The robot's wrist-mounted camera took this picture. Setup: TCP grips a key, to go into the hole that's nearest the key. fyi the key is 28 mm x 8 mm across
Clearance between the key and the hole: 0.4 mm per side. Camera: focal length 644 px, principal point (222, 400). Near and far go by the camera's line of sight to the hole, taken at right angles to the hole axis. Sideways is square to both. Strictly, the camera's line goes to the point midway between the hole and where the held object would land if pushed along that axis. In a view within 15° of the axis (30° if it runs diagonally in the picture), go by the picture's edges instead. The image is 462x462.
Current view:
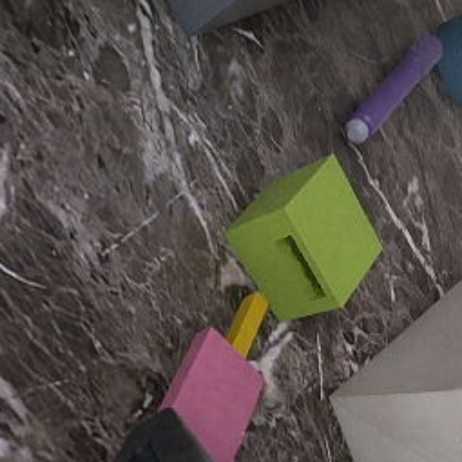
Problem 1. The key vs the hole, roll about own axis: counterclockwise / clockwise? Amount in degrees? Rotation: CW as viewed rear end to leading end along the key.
counterclockwise, 6°

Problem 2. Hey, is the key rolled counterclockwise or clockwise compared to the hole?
counterclockwise

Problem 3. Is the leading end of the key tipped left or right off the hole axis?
left

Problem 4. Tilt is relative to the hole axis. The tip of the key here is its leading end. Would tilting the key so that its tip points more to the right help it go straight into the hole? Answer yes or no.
yes

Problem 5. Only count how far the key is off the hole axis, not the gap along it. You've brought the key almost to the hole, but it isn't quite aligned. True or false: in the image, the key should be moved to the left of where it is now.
False

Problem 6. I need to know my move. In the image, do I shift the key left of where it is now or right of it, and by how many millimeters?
Right of it, 6.0 mm

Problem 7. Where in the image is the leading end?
(258, 296)

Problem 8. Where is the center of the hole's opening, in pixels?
(300, 269)

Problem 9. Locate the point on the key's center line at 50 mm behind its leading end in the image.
(213, 397)

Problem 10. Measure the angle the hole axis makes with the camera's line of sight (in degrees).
43°

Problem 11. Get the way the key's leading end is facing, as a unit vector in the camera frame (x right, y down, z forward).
[0.32, -0.75, 0.57]

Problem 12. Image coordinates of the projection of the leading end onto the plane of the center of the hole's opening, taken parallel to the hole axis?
(286, 261)
